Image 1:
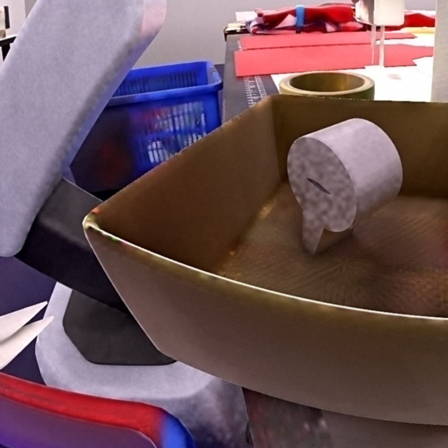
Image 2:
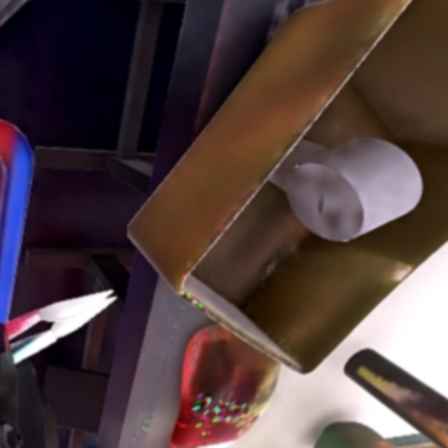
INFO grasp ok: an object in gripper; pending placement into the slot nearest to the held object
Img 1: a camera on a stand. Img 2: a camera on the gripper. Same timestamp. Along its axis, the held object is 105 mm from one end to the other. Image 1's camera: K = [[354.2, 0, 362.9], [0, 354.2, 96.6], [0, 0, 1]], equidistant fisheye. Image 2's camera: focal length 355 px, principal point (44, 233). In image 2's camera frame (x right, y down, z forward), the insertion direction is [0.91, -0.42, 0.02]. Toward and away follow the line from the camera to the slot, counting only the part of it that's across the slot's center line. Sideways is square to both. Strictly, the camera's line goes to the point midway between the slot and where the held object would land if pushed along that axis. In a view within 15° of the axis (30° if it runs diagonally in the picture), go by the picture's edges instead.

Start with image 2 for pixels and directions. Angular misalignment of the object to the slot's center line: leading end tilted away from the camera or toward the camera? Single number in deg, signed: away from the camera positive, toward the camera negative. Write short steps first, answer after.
If it were straight, the object would be seen about 83° from end-on
It's seen about 93° from end-on
Its tail end leans 93 - 83 = 10° away from the camera, so its leading end points toward the camera
=> -10

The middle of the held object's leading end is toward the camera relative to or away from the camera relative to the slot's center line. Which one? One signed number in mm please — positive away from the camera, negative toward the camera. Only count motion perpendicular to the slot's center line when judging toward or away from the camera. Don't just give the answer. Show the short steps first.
Image 2: leading end at (114, 294), slot at (320, 202)
Image 1: leading end at (50, 309), slot at (318, 186)
Let g be the gap along the axis, d the offset away from image 2's camera, and s the offset downward in image 2
s ≈ -2.6 mm
In image 2 it looks 85.5 mm out along the axis: 0.8 g + 0.6 d = 85.5
In image 1 it looks 2.5 mm across the axis (down is positive): 1.0 d - 0.01 s = 2.5
Solving: g = 105.0 mm, d = 2.5 mm
=> 2.5

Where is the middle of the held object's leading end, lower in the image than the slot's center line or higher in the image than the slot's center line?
higher
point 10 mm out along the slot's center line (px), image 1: (298, 195)
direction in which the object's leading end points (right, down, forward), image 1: [0.56, -0.35, 0.75]
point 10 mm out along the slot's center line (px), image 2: (301, 211)
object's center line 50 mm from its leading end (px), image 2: (22, 338)
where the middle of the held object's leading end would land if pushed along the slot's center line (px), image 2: (314, 199)
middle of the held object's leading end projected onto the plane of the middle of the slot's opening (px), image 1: (318, 193)

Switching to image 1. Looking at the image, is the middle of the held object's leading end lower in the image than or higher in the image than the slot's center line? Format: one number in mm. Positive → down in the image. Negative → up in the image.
2.5

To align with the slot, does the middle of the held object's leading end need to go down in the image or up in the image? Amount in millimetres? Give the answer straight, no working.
up, 2.5 mm

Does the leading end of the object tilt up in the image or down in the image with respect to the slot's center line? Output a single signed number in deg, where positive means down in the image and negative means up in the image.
-10

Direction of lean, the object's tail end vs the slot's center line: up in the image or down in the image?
down
